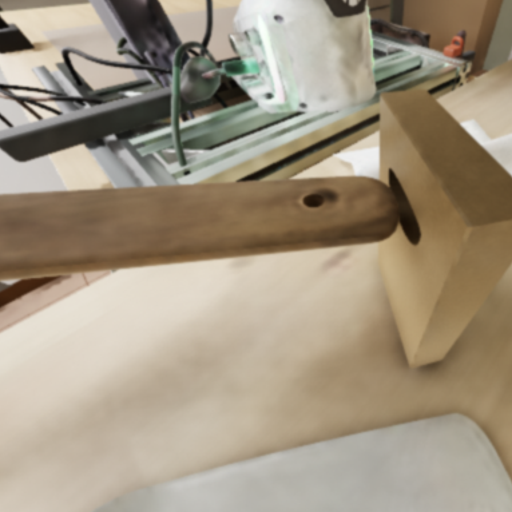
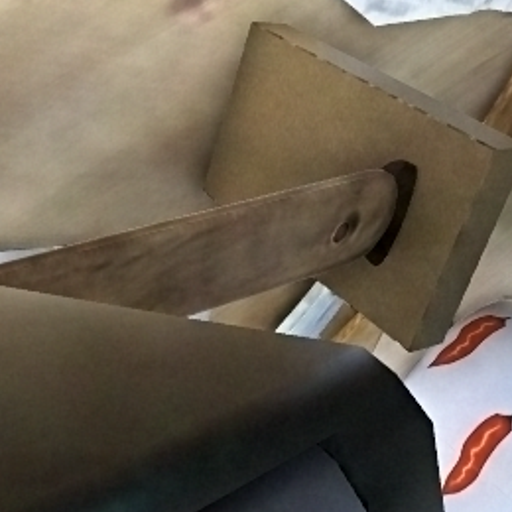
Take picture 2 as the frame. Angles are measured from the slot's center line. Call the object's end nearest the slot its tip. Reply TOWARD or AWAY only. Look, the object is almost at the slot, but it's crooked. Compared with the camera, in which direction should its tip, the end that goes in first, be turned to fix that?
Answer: TOWARD
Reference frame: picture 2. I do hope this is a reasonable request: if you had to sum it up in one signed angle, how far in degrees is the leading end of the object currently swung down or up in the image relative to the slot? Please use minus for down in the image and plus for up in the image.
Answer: +4°
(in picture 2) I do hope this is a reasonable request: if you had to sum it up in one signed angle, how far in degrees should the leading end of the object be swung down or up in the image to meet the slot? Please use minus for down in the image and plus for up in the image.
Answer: -4°
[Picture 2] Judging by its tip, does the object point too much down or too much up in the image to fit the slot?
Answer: up
